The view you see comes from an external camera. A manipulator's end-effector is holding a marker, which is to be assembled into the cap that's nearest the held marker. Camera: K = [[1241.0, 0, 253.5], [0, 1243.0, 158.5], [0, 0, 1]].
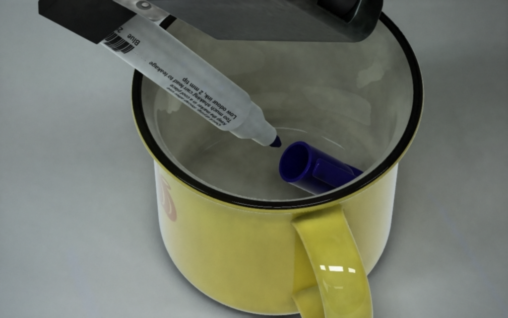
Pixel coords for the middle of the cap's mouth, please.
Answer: (294, 161)
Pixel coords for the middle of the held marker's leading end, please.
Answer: (279, 145)
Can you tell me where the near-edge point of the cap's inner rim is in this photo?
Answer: (306, 167)
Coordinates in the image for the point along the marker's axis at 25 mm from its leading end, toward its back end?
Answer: (238, 114)
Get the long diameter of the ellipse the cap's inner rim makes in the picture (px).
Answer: 37
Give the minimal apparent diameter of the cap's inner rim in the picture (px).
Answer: 25
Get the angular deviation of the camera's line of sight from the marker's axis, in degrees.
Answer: 43.2
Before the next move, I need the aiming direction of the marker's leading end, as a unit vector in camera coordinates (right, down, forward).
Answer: [0.57, 0.40, 0.72]
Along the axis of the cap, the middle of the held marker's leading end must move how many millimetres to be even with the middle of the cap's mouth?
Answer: 16 mm
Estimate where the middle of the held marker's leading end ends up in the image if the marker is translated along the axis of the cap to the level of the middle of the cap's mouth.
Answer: (309, 159)
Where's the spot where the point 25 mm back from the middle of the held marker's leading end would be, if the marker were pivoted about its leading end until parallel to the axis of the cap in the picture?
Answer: (229, 120)
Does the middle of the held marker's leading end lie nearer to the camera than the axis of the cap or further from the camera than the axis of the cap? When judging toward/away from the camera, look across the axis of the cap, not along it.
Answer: Nearer
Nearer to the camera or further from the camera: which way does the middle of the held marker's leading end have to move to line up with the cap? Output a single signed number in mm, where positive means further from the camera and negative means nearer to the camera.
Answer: 6
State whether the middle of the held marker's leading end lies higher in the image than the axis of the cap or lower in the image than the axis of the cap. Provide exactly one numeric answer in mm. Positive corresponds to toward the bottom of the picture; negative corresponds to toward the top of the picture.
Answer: -3
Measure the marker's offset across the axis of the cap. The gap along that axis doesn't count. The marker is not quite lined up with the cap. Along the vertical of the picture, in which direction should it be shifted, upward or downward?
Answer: Downward
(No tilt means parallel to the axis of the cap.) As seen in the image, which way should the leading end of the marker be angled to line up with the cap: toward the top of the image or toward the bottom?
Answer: top
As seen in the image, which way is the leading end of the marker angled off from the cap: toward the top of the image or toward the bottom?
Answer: bottom
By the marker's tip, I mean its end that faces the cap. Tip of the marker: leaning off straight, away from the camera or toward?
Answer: Away
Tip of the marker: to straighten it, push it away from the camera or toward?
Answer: Toward
